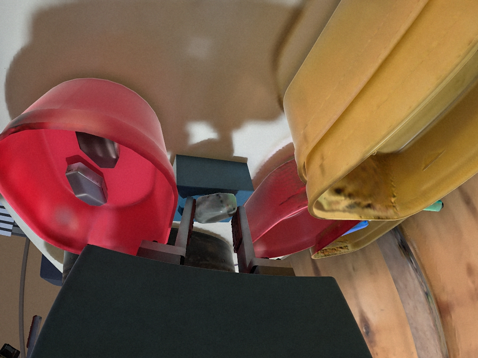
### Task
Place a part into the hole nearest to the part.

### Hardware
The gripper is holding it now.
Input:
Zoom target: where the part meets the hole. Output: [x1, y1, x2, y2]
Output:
[140, 80, 290, 230]
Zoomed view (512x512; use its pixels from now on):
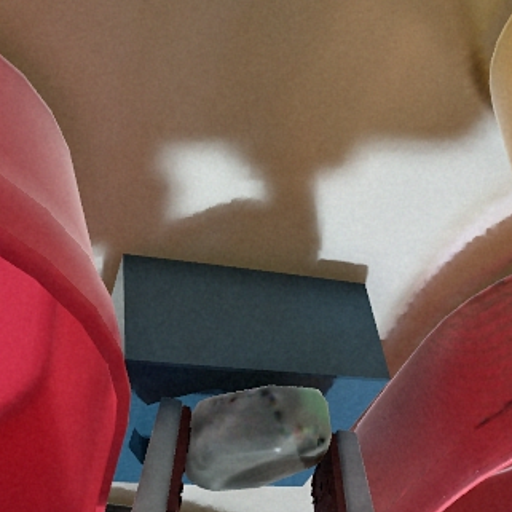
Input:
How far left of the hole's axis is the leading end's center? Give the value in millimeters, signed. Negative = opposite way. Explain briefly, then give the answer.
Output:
Leading end at (249, 410), hole at (193, 433)
Gap along the axis ≈ 6.1 mm
Pushed straight in, it lands at (246, 389)
Its miss has a component of 57.6 px right
Scale that way ≈ 3.69 px/mm
Offset = 57.6 / 3.69 = 15.6 mm
Final answer: -15.6
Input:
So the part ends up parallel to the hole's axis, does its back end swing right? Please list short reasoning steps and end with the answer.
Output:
Leading end at (249, 410)
10 mm back along its center line: (253, 447)
If it were straight, that would be at (254, 444)
The difference has a component of 1.5 px left
At about 4.0 px/mm, that's 1.5 / 4.0 = 0.4 mm
Its back end leans asin(0.4 / 10) = 2° that way, so its leading end points right
Final answer: Yes
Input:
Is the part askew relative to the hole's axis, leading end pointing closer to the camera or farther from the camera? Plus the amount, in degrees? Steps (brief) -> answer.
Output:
Leading end at (249, 410)
10 mm back along its center line: (253, 447)
If it were straight, that would be at (254, 444)
The difference has a component of 3.7 px farther from the camera
At about 1.83 px/mm, that's 3.7 / 1.83 = 2.0 mm
Its back end leans asin(2.0 / 10) = 12° that way, so its leading end points closer to the camera
Final answer: 12° closer
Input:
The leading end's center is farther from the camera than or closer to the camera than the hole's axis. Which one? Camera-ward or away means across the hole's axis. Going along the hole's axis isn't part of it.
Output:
Closer
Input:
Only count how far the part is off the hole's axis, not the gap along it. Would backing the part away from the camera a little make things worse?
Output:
No
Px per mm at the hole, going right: 3.5
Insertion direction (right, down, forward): [-0.19, -0.81, 0.56]
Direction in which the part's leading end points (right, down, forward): [-0.13, -0.91, 0.39]
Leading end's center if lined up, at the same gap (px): (195, 452)
